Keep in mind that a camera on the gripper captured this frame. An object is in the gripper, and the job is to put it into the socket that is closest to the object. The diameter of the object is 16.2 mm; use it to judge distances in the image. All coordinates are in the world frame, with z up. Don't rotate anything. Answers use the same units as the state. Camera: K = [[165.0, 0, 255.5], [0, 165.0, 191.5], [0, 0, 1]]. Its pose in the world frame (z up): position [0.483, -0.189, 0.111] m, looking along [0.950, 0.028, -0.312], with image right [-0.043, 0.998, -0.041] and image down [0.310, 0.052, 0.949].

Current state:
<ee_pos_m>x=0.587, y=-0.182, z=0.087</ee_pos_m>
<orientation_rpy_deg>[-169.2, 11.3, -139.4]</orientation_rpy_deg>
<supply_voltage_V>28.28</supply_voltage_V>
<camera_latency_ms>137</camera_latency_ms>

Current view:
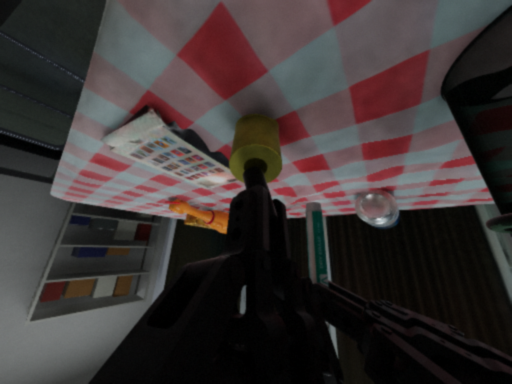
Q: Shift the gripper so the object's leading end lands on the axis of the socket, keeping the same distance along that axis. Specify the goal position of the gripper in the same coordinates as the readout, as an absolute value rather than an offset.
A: x=0.586, y=-0.180, z=0.087
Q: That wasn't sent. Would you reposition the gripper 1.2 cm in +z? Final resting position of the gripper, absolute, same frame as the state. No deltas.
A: x=0.587, y=-0.182, z=0.099
